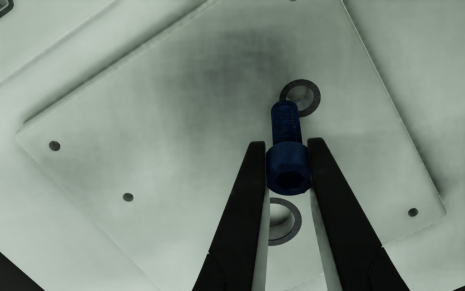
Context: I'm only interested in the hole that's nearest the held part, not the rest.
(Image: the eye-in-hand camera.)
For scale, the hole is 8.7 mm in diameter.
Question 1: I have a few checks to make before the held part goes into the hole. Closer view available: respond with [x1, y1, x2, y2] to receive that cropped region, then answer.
[220, 50, 360, 190]
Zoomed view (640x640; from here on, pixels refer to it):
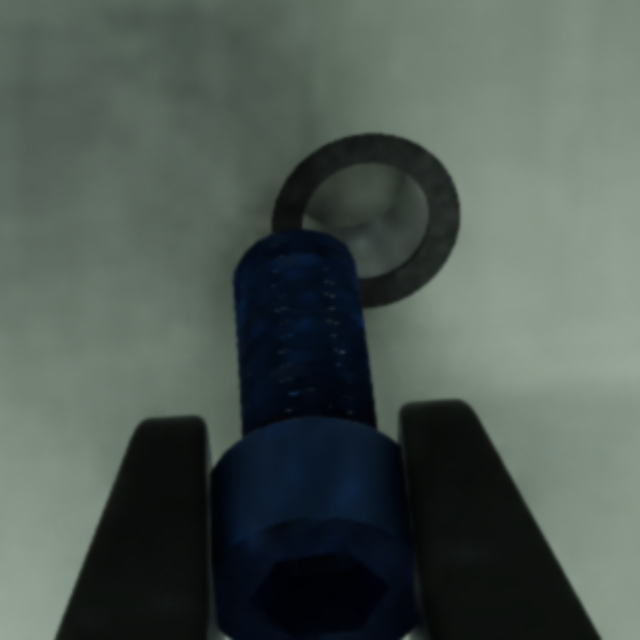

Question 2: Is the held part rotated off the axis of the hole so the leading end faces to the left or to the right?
Right

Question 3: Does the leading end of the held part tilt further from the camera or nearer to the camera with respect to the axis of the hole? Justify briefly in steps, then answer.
If it were straight, the held part would be seen about 25° from end-on
It's seen about 39° from end-on
Its back end leans 39 - 25 = 14° further from the camera, so its leading end points nearer to the camera
So: Nearer

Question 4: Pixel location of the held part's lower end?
[294, 273]

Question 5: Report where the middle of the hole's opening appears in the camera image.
[365, 223]

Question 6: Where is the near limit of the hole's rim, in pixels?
[348, 166]

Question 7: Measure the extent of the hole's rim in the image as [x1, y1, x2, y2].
[301, 163, 428, 281]

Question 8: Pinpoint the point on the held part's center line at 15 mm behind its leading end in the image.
[304, 426]

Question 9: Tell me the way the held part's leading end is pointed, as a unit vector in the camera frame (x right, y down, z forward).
[0.05, -0.68, 0.73]

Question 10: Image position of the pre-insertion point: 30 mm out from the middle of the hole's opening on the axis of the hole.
[440, 429]

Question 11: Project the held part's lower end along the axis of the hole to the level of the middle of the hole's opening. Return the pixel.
[285, 238]

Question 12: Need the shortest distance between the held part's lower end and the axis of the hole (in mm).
5.6
